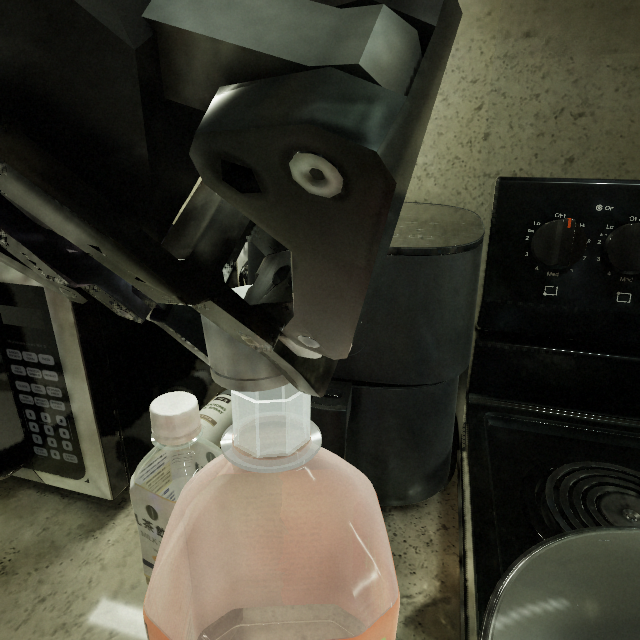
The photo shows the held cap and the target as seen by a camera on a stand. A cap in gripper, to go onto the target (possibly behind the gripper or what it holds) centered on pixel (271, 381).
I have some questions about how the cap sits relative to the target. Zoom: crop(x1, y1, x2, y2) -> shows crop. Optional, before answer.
crop(190, 290, 370, 470)
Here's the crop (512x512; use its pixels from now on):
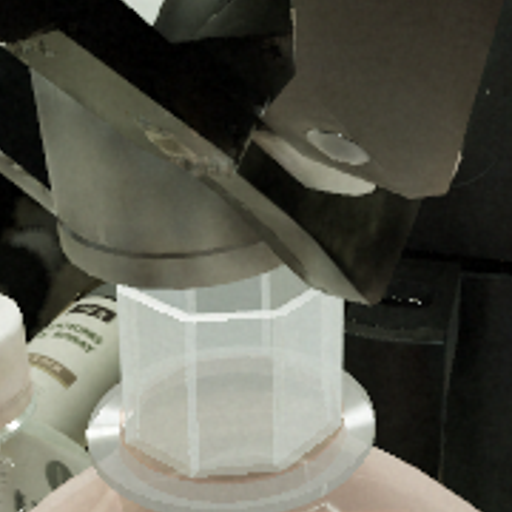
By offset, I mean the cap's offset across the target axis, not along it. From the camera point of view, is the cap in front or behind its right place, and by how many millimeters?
Behind, 3.2 mm
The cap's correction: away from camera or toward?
Toward the camera.
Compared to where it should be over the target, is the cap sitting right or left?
left
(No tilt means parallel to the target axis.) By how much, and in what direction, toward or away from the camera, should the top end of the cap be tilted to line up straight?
3° away from the camera
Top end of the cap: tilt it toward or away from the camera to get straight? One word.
away
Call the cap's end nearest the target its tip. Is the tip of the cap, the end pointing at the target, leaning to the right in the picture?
Yes
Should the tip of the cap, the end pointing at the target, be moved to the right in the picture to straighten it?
No
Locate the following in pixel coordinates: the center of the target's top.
(231, 261)
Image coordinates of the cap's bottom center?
(203, 217)
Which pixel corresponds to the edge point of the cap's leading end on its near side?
(205, 294)
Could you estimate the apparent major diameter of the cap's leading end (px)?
282
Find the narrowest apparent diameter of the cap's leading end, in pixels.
136
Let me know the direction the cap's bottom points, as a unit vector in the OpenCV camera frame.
[0.08, 0.91, 0.42]
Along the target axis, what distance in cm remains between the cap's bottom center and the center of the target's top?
0.41 cm
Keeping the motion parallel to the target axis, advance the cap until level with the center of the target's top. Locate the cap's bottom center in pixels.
(204, 249)
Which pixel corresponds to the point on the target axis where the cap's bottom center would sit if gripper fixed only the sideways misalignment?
(229, 228)
